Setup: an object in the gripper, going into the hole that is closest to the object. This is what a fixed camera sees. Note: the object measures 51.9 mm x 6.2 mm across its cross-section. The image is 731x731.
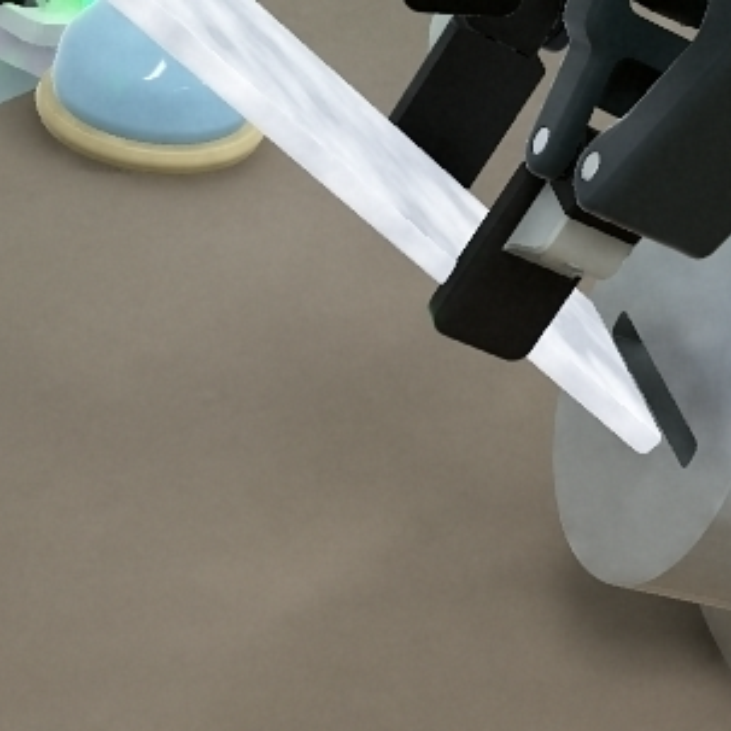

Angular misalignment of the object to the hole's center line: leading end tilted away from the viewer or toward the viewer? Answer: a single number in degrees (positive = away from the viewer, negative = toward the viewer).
12
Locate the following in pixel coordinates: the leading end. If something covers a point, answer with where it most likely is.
(619, 379)
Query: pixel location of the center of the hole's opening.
(653, 387)
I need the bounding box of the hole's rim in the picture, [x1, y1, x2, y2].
[610, 307, 699, 472]
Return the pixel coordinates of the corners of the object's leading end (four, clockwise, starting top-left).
(574, 321), (595, 303), (666, 441), (644, 460)
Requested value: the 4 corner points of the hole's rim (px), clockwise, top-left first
(623, 307), (699, 445), (684, 472), (610, 332)
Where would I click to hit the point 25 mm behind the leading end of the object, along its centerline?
(545, 315)
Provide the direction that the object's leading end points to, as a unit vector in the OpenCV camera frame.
[0.61, 0.48, 0.63]
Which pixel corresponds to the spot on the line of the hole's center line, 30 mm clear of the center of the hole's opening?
(530, 355)
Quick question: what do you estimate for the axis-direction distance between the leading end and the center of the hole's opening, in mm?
8.5
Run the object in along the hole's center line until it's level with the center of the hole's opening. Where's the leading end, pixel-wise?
(653, 387)
